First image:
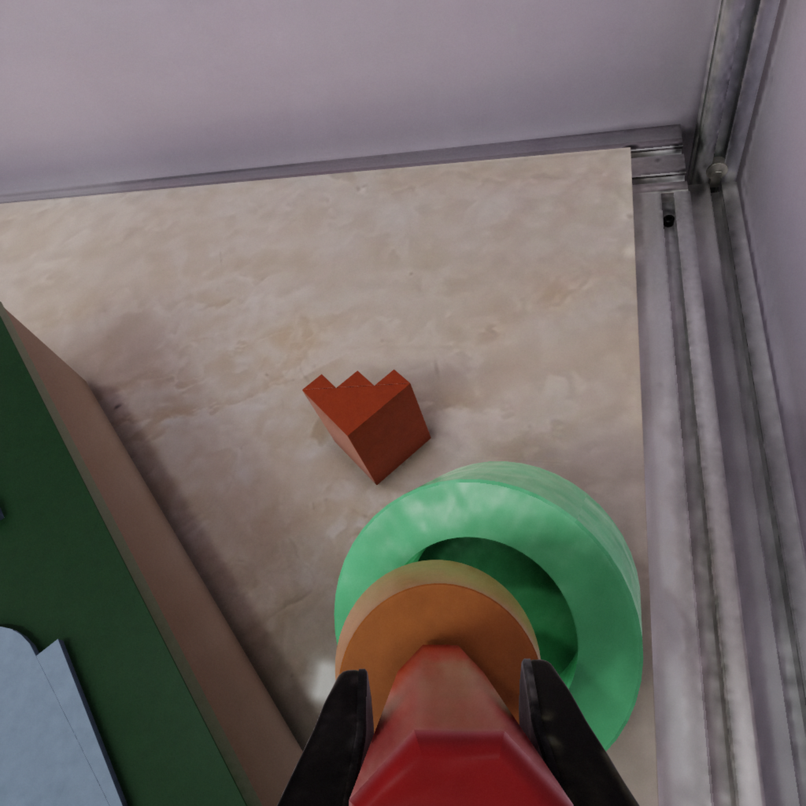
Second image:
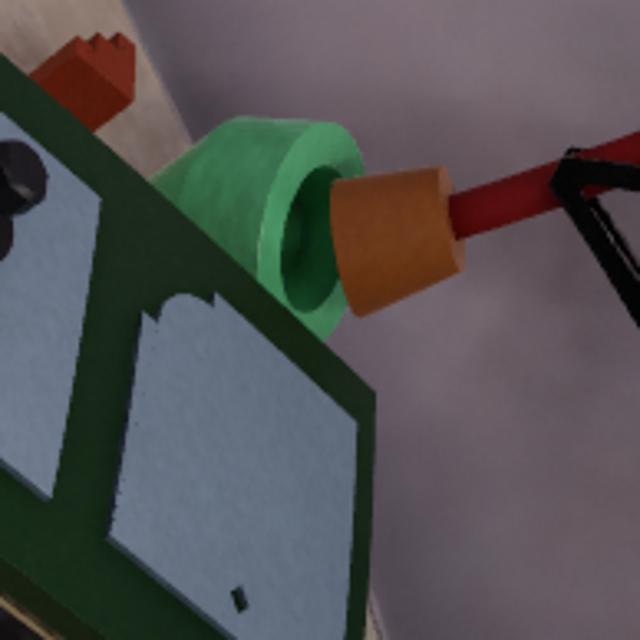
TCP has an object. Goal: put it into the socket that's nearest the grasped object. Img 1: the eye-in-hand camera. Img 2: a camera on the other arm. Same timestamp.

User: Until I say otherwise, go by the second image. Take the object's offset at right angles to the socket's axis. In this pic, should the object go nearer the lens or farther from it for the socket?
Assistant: Farther
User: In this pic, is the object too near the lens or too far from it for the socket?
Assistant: Too near
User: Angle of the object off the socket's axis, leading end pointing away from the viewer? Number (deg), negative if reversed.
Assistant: -15
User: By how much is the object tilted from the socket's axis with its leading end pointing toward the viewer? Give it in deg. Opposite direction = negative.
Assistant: +15
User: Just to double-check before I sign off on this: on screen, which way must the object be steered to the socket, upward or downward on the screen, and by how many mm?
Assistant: Upward, 2.5 mm
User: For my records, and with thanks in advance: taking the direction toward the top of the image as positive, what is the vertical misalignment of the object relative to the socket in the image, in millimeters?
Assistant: -2.5 mm
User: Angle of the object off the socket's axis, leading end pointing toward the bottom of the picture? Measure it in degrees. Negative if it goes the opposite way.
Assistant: +20
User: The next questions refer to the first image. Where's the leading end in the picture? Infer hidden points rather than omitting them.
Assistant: [437, 665]
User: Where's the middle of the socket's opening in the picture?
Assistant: [475, 635]
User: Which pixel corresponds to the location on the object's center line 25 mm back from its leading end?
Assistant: [438, 675]
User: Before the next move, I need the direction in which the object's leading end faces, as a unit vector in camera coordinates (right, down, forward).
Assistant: [0.04, 0.28, 0.96]
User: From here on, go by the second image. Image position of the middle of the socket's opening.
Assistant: [316, 239]
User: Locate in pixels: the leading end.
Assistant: [349, 248]
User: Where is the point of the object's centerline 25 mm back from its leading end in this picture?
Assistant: [398, 234]
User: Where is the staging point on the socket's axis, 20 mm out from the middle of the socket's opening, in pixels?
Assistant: [351, 243]
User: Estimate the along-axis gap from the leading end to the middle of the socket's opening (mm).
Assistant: 22.6
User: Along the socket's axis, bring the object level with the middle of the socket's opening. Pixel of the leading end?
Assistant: [309, 244]
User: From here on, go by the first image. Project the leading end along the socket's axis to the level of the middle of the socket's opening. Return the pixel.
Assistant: [456, 637]
